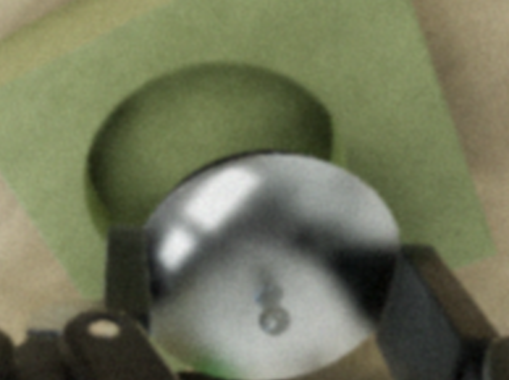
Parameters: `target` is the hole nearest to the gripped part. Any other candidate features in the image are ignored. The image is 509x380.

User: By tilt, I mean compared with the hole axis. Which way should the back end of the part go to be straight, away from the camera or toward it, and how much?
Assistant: Away from the camera, 2 degrees.
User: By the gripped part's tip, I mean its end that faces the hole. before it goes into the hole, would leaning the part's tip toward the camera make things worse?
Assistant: no
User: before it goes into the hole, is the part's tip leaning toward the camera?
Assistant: no
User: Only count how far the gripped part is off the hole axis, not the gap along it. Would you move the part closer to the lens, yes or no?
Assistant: Yes
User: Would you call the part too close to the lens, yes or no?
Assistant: No
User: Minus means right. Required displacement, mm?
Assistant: 6.3 mm
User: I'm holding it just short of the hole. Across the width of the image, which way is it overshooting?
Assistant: To the right.
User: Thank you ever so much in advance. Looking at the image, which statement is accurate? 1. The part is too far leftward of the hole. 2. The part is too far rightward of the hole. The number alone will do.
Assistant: 2
